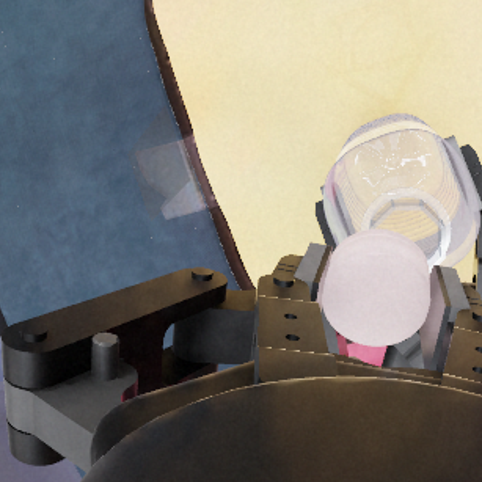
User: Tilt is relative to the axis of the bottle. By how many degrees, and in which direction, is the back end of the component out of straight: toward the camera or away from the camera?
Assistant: 10°, away from the camera

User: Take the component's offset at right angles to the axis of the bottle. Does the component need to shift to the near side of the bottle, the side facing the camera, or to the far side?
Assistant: near

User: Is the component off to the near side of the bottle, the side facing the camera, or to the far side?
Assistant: far

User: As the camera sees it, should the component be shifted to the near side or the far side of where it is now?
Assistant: the near side

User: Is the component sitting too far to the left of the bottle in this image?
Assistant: Yes

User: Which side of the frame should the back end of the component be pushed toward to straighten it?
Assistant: Right

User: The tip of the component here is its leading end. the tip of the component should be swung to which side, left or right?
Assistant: left
